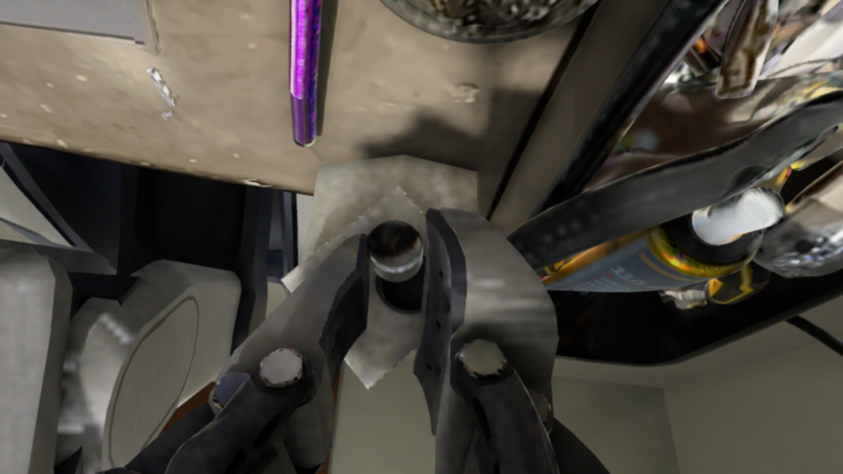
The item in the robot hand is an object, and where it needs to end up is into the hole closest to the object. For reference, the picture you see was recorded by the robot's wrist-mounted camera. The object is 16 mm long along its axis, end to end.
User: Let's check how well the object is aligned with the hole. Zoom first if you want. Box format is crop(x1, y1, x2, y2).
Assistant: crop(320, 210, 460, 350)
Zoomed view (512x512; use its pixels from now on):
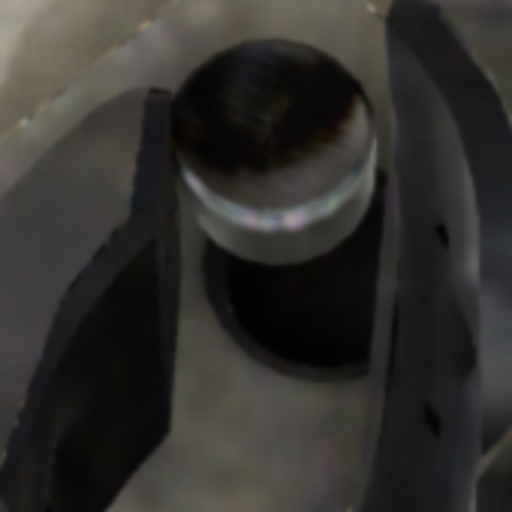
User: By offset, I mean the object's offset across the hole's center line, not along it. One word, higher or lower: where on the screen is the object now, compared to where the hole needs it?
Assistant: higher
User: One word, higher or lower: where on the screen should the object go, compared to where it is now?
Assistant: lower
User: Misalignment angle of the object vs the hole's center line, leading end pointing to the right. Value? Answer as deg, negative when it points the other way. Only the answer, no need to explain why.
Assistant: -1
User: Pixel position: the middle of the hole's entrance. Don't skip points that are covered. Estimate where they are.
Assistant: [325, 266]
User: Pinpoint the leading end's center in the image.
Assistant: [279, 180]
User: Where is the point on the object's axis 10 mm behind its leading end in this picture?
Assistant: [276, 148]
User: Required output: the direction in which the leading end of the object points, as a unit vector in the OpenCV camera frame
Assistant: [-0.03, 0.28, 0.96]
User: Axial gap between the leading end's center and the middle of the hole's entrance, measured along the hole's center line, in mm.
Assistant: Hard to tell from nearly end-on: about 8 to 25 mm. A look from the side would settle it.
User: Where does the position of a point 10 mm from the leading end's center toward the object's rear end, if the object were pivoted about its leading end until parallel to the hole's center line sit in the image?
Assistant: [273, 155]
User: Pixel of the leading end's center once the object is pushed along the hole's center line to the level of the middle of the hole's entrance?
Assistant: [287, 214]
